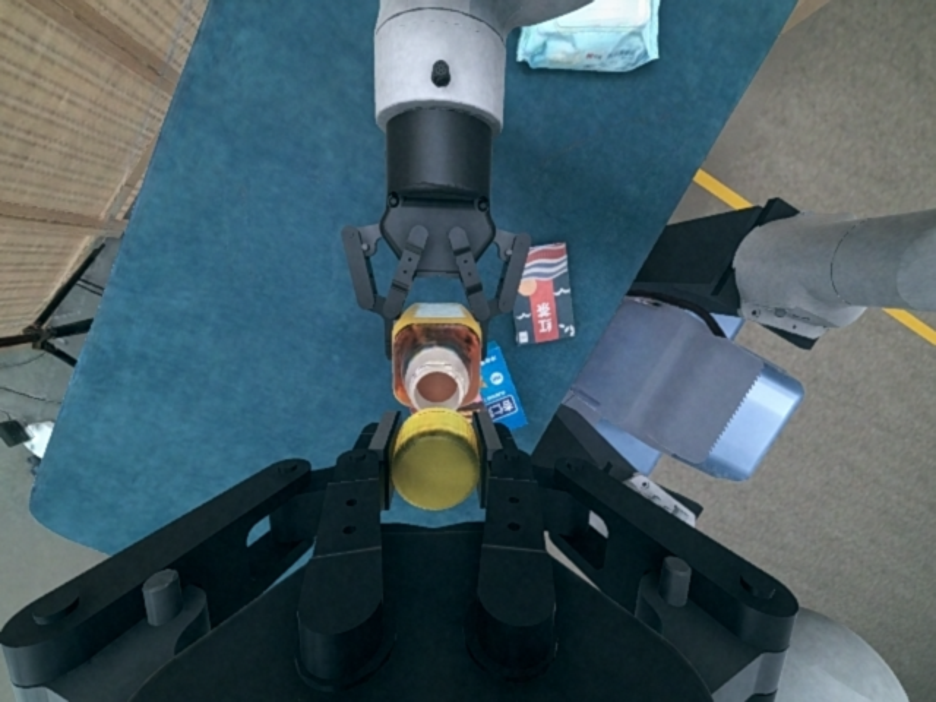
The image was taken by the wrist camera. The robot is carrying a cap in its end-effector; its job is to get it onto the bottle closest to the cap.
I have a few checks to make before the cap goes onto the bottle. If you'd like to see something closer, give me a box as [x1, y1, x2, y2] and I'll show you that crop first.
[360, 330, 530, 500]
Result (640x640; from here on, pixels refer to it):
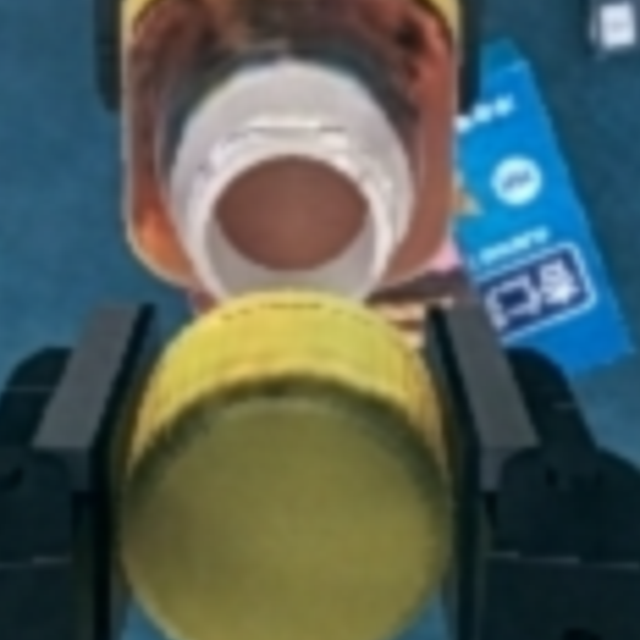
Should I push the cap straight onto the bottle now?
No. Tilt the cap's rear end 4° closer to the camera, pivoting on its leading end. Shift the cap 9.5 mm closer to the camera. Then guide it straight on.
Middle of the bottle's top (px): [291, 238]
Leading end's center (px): [290, 422]
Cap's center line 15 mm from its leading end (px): [288, 503]
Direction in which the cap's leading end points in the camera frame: [-0.07, -0.28, 0.96]
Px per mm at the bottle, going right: 8.0
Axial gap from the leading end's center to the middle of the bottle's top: 32.2 mm
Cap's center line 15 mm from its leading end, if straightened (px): [290, 492]
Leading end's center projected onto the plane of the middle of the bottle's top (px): [291, 310]
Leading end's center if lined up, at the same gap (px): [290, 336]
